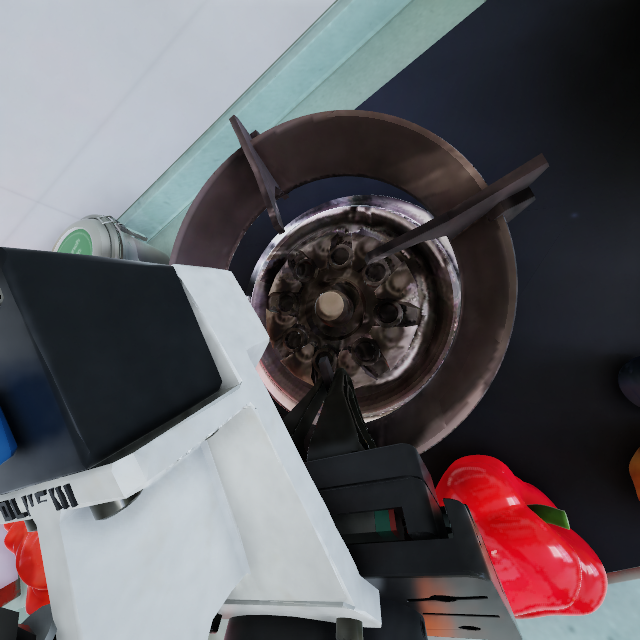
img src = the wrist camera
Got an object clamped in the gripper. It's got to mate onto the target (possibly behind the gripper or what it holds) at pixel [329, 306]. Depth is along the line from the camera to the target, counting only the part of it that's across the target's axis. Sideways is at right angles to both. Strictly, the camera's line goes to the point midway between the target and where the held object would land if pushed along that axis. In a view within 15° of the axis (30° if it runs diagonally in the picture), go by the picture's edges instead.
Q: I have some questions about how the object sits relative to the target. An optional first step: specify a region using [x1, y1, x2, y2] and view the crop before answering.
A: [240, 170, 600, 530]
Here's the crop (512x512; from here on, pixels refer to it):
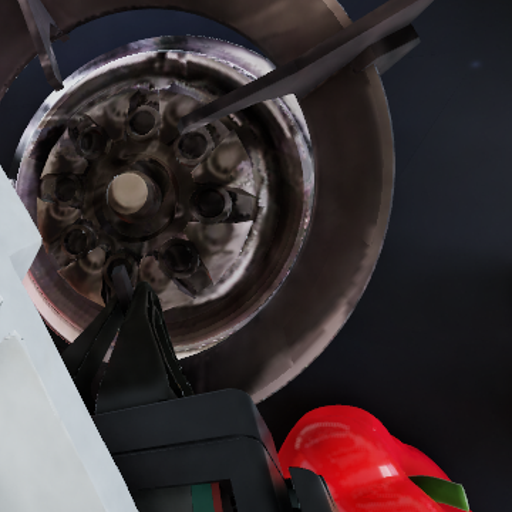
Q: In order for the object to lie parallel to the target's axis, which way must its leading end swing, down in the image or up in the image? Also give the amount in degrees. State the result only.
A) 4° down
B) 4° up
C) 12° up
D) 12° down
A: A
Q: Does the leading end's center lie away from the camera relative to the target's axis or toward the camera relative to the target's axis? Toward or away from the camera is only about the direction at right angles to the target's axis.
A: away
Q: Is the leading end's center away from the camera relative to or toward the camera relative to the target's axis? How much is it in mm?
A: away, 3.5 mm
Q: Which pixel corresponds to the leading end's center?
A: (118, 185)
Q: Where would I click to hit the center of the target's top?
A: (127, 193)
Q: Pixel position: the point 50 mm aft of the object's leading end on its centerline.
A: (80, 170)
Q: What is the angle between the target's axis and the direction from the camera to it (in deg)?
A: 22°
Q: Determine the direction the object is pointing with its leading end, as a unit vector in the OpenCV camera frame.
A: [0.36, 0.06, 0.93]
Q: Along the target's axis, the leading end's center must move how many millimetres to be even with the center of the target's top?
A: 9.7 mm
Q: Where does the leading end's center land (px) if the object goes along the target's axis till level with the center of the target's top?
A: (123, 188)
